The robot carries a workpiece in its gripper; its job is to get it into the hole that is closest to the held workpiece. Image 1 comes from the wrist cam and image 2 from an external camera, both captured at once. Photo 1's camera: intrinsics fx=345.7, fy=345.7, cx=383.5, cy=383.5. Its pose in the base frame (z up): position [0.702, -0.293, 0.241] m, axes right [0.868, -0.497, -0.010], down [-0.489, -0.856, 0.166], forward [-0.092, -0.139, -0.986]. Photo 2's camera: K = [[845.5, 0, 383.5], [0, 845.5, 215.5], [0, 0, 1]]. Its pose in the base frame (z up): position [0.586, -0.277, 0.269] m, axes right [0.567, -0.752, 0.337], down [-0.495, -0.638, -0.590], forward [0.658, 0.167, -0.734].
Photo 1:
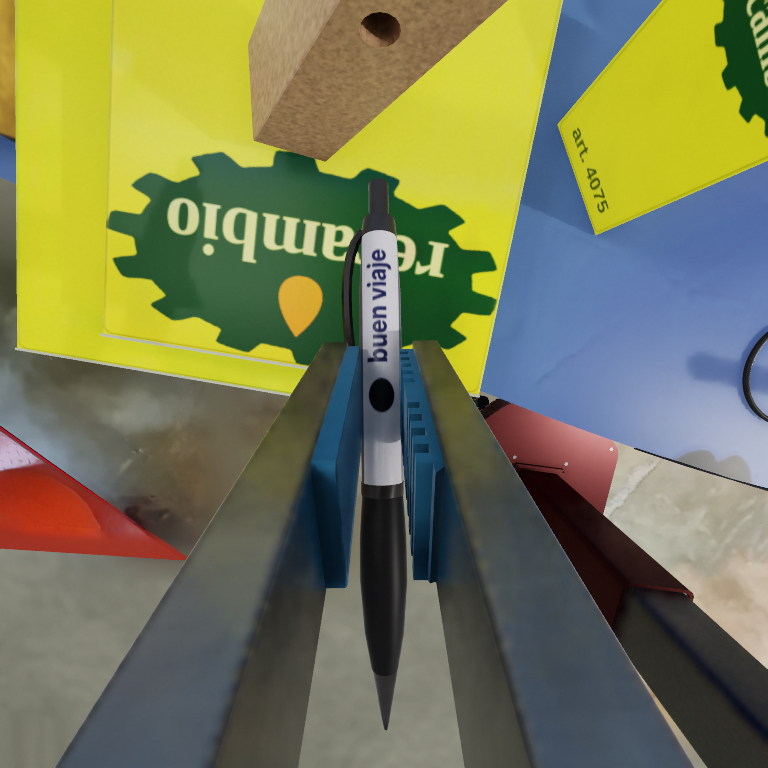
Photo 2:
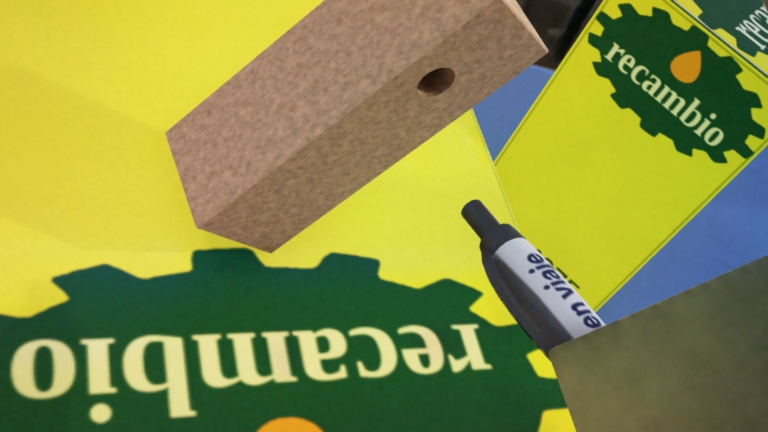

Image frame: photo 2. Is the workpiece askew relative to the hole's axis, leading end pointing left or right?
left
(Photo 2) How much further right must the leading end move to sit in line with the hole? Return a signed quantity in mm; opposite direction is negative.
6.2
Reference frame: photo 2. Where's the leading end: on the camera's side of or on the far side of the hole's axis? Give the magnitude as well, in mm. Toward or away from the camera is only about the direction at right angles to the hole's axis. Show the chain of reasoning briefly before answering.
Photo 2: leading end at [471, 208], hole at [436, 82]
Photo 1: leading end at [378, 184], hole at [380, 30]
Let g be the gap along the axis, d the offset away from photo 2's camera, and s the offset to the right in photo 2
s ≈ -6.2 mm
In photo 2 it looks 27.2 mm out along the axis: 0.82 g + 0.57 d + 0.01 s = 27.2
In photo 1 it looks -0.5 mm across the axis (right is positive): 0.67 d + 0.74 s = -0.5
Solving: g = 29.0 mm, d = 6.1 mm
=> 6.1 mm to the far side
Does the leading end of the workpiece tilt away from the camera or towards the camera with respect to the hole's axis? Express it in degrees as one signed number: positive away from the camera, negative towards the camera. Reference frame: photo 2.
10
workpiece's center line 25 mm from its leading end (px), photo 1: [379, 276]
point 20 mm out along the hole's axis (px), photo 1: [380, 129]
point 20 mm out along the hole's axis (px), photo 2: [473, 150]
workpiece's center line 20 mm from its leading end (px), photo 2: [523, 271]
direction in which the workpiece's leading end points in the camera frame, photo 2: [-0.46, -0.63, 0.63]
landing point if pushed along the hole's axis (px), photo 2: [419, 109]
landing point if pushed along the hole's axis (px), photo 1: [378, 60]
